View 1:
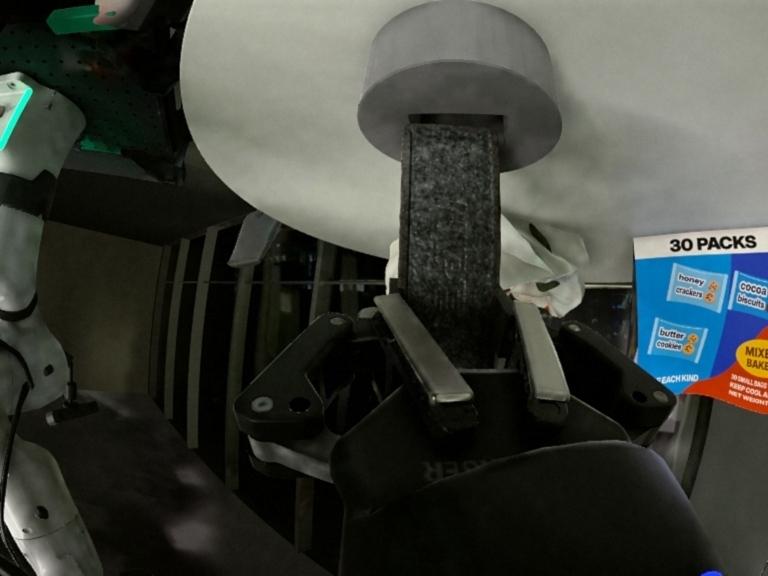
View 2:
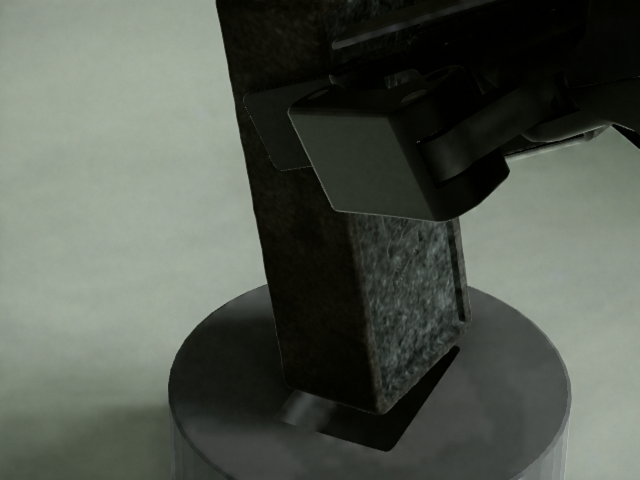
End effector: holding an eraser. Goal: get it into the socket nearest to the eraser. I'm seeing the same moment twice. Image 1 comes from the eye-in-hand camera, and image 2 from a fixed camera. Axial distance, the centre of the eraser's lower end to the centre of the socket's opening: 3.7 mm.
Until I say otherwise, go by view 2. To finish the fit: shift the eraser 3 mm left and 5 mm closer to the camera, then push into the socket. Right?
No. Tilt the eraser's tail end 8° right, pivoting on its leading end. Roll it 11° counterclockwise, as seen from its tail end. Then make that move, and guide it straight in.
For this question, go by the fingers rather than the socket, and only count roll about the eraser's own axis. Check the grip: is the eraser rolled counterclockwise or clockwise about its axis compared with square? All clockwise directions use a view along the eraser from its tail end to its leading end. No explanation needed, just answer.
counterclockwise
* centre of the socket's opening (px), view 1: (459, 131)
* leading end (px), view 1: (447, 136)
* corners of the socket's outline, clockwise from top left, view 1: (406, 114), (509, 115), (504, 149), (417, 147)
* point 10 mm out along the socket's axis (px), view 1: (458, 147)
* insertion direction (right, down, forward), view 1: [0.11, -0.99, 0.11]
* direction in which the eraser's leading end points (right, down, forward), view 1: [0.04, -1.00, -0.02]
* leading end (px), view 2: (381, 360)
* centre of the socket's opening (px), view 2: (369, 382)
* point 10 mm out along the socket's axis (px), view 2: (370, 353)
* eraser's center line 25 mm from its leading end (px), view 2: (370, 286)
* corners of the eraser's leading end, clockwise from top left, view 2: (288, 390), (380, 303), (472, 330), (382, 421)
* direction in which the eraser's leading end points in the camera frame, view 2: [0.14, 0.83, 0.54]
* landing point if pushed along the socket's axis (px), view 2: (381, 370)
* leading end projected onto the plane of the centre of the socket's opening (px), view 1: (448, 130)
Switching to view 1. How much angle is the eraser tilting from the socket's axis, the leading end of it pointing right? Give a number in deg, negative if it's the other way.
-3
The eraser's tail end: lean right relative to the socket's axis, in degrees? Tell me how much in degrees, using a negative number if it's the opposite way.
3
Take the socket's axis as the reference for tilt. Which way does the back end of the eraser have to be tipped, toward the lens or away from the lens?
Toward the lens
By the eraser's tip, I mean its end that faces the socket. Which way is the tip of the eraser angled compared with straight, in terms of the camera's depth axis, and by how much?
Toward the camera, 8°
